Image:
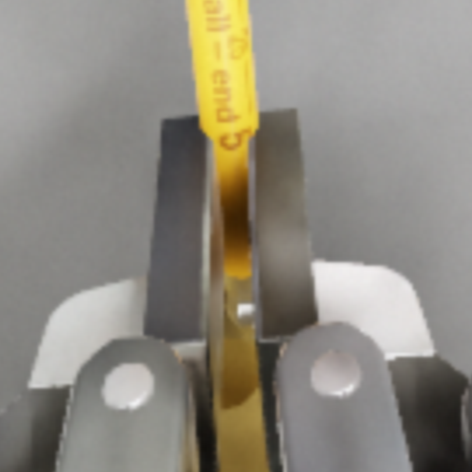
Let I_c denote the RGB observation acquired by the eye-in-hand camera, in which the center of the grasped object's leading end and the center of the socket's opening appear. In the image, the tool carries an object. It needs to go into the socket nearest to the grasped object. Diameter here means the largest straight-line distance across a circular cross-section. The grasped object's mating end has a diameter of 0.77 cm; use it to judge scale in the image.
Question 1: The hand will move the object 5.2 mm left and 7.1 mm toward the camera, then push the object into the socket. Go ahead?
Not yet. Tilt the object's tail end 4.1 degrees left, pivoting on its leading end. Then make that move, and push it straight in.

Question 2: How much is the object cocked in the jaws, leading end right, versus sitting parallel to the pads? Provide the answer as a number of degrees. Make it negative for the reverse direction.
0.1

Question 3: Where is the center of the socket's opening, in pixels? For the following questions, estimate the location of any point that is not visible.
[224, 373]

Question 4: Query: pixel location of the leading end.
[249, 314]

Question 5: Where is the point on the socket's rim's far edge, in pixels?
[217, 340]

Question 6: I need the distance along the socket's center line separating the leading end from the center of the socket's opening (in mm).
1.2 mm

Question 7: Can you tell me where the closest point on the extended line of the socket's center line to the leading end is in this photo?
[222, 366]

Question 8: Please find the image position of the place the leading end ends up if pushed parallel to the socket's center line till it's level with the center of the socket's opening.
[250, 320]
